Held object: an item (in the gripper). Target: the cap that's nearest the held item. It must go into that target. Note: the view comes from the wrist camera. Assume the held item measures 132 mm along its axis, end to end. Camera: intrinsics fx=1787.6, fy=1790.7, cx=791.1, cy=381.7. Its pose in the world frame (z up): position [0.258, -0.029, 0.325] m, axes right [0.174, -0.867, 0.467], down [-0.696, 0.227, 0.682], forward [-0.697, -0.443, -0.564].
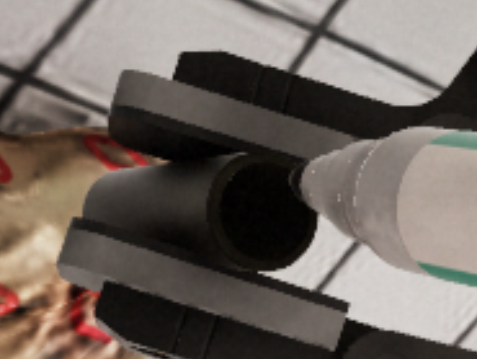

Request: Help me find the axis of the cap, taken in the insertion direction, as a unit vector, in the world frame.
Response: [-0.58, 0.27, -0.77]
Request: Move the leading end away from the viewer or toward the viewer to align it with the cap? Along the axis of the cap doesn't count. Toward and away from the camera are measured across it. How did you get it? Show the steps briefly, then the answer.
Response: Leading end at (293, 178), cap at (266, 211)
Gap along the axis ≈ 22.8 mm
Pushed straight in, it lands at (206, 183)
Its miss has a component of 57.7 px toward the viewer
Scale that way ≈ 7.14 px/mm
Offset = 57.7 / 7.14 = 8.1 mm
=> away
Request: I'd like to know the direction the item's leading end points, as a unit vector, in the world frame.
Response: [-0.50, 0.24, -0.83]
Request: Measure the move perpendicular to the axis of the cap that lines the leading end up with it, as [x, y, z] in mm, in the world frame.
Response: [-5.3, -7.1, 1.5]
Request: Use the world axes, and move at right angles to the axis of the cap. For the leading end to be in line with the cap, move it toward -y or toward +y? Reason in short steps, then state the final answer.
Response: Move toward the bottom of the picture ≈ 4.0 mm, along [-0.76, 0.14, 0.63]
Move away from the viewer ≈ 8.1 mm, along [-0.28, -0.95, -0.13]
y: 4.0 × 0.14 + 8.1 × -0.95 = -7.1 mm
=> -y
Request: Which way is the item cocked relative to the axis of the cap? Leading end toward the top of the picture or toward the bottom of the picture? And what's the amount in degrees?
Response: 6 degrees up
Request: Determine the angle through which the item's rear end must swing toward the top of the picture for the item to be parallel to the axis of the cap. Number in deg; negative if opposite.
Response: 6
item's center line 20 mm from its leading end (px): (379, 193)
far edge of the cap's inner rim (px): (310, 209)
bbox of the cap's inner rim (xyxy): [219, 162, 310, 261]
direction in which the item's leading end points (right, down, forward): [-0.68, -0.16, 0.71]
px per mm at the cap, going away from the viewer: 7.0
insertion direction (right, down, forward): [-0.69, -0.05, 0.72]
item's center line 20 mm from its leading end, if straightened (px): (381, 174)
